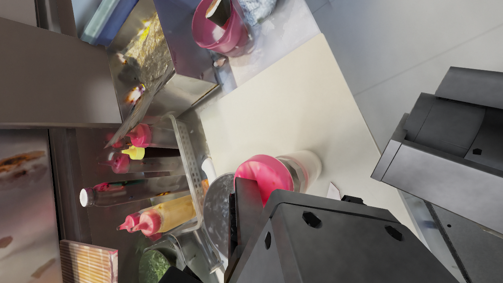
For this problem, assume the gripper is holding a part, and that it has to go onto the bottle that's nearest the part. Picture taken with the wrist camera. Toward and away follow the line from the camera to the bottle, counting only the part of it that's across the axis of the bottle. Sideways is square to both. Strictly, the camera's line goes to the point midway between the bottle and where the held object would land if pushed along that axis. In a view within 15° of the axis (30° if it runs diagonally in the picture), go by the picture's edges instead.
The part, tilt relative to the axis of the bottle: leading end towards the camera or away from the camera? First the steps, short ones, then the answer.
If it were straight, the part would be seen about 28° from end-on
It's seen about 38° from end-on
Its rear end leans 38 - 28 = 10° away from the camera, so its leading end points towards the camera
So: towards
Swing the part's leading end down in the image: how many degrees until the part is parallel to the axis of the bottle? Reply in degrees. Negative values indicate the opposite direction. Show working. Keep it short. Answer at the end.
Leading end at [266, 182]
50 mm back along its center line: [235, 204]
If it were straight, that would be at [238, 192]
The difference has a component of 10.4 px down in the image
At about 1.25 px/mm, that's 10.4 / 1.25 = 8.3 mm
Its rear end leans asin(8.3 / 50) = 10° that way, so its leading end points up in the image
So: 10
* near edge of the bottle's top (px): [299, 174]
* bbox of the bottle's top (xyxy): [256, 158, 300, 206]
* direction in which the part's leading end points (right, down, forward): [0.58, -0.20, 0.79]
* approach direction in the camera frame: [0.53, 0.01, 0.85]
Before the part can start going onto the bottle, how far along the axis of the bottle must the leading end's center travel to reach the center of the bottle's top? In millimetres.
Unclear at this size: roughly 14 to 38 mm. A closer look would settle it.
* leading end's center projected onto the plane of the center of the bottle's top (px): [276, 179]
